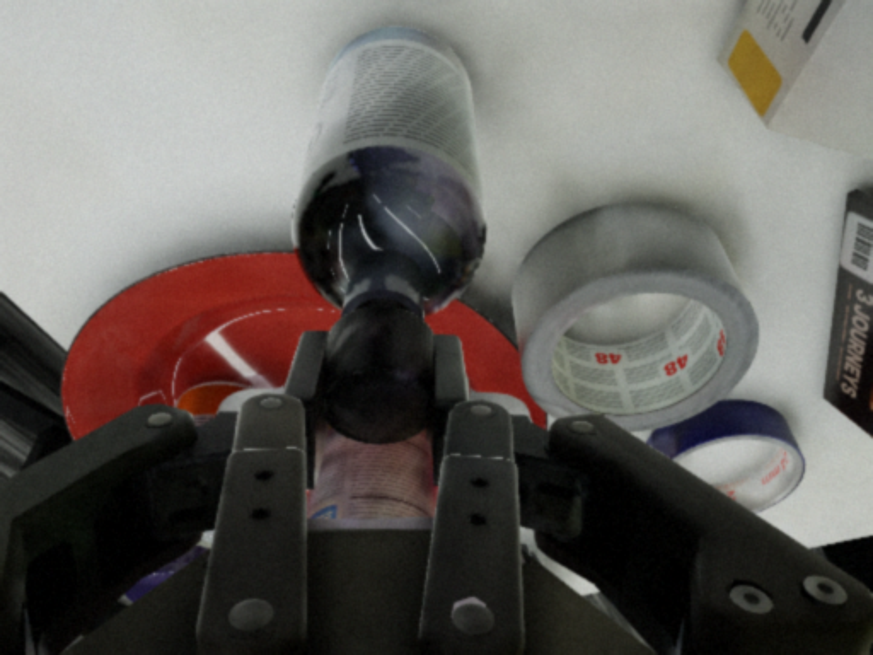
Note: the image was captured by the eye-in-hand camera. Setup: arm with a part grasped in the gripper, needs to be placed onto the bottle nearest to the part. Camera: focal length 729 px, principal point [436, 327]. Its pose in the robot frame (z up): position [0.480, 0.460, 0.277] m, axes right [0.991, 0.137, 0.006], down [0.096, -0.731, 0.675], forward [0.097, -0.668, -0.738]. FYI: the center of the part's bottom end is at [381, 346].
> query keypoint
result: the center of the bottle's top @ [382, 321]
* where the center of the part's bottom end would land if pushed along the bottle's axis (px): [384, 304]
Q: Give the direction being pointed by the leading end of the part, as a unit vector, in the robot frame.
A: [-0.02, -0.02, -1.00]
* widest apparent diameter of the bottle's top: 84 px
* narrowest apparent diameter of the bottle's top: 61 px
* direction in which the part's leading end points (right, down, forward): [-0.03, -0.66, 0.75]
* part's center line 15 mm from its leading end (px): [380, 391]
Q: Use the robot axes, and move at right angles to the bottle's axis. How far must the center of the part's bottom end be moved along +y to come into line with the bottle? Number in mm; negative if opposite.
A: -6
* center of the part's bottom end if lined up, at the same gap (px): [379, 364]
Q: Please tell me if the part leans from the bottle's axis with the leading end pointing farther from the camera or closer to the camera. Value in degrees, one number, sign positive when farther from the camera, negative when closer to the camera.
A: 1
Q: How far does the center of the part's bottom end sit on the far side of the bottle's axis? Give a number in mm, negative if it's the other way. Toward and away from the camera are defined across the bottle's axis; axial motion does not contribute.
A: -6
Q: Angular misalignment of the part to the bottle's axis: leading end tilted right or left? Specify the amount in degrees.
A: 1° left
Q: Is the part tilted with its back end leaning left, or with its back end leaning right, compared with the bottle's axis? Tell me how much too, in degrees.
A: 1° right
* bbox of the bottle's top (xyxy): [340, 289, 424, 351]
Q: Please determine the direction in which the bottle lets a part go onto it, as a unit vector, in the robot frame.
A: [0.00, 0.00, -1.00]
